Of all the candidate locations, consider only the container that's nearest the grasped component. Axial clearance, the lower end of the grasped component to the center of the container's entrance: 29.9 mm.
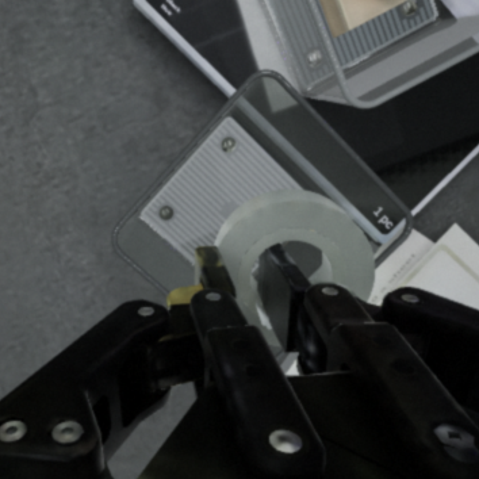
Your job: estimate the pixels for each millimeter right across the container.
2.3

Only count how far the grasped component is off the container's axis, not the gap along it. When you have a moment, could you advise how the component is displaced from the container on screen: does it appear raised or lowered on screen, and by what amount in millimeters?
Lowered, 4.7 mm

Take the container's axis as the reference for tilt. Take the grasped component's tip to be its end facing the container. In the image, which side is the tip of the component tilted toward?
Right

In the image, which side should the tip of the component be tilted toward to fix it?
Left

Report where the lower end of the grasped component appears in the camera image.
(284, 259)

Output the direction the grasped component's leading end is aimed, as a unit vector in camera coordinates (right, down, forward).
[0.15, -0.36, 0.92]

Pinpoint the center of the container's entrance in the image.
(263, 232)

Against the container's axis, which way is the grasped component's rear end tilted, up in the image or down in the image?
down

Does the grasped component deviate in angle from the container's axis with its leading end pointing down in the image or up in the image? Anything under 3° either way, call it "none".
up

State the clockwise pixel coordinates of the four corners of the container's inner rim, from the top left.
(266, 65), (417, 224), (261, 373), (108, 241)

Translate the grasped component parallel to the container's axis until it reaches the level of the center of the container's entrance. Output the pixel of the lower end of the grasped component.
(263, 243)

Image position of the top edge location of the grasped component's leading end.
(291, 188)
